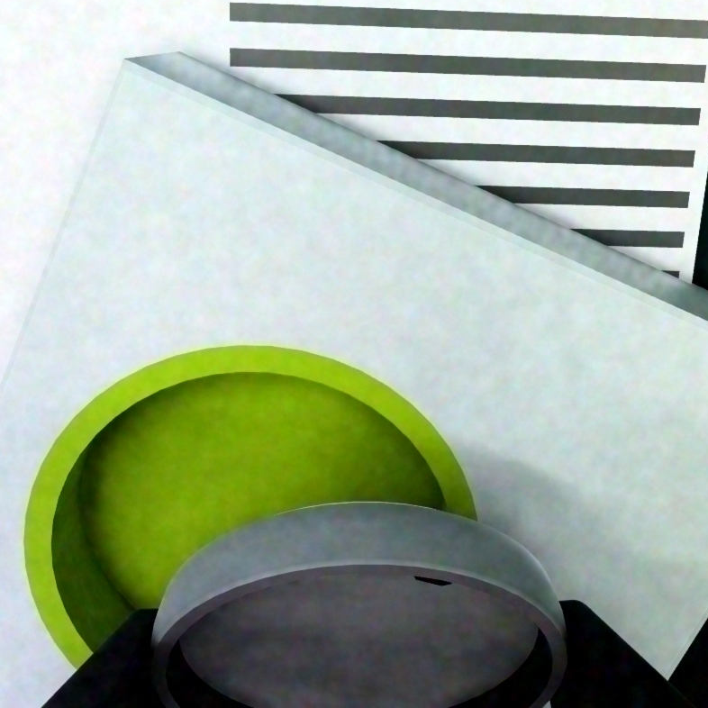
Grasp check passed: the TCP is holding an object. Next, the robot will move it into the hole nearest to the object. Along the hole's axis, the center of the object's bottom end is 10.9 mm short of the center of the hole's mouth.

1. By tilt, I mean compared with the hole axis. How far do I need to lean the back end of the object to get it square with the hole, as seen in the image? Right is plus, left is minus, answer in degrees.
-2.1°
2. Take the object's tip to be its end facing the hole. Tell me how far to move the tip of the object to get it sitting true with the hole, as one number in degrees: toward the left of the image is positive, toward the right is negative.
-2.1°
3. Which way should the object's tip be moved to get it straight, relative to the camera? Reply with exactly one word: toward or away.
away
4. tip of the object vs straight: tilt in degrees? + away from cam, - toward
-23.1°
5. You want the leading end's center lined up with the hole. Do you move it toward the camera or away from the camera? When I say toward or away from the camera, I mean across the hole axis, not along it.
Away
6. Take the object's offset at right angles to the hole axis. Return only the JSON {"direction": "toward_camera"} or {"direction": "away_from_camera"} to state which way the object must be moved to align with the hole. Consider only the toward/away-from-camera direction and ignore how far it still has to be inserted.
{"direction": "away_from_camera"}
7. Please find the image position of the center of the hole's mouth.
[254, 557]
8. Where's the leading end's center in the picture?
[359, 605]
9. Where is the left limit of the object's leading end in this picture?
[169, 601]
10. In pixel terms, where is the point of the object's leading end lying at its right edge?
[542, 608]
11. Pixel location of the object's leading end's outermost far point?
[343, 692]
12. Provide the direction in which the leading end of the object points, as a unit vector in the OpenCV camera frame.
[-0.03, -0.61, 0.79]
